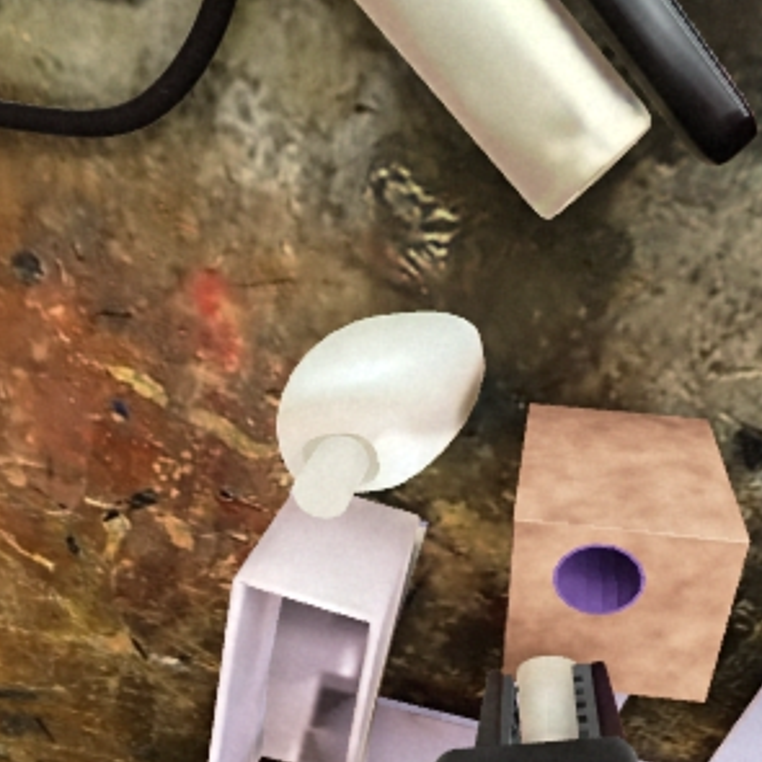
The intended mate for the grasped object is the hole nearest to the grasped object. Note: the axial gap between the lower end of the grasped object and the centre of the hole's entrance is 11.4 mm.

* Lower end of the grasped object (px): (548, 671)
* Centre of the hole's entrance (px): (598, 580)
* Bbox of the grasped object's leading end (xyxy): [516, 655, 579, 686]
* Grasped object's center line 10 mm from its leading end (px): (550, 716)
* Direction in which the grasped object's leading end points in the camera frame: [-0.03, -0.66, 0.75]
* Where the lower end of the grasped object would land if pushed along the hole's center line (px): (550, 633)

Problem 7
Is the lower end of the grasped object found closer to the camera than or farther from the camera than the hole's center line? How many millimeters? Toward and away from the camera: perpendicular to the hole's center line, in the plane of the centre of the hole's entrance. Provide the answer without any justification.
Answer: Farther, 17.0 mm

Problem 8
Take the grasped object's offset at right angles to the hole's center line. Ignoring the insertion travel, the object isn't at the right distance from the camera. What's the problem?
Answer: It's too far from the camera.

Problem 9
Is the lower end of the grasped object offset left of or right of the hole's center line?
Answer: Left

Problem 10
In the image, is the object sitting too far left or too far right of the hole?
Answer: Left

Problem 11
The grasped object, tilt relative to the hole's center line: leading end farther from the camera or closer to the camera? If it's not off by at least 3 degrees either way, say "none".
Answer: Closer

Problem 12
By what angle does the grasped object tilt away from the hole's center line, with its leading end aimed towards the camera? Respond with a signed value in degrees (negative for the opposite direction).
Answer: 13.9
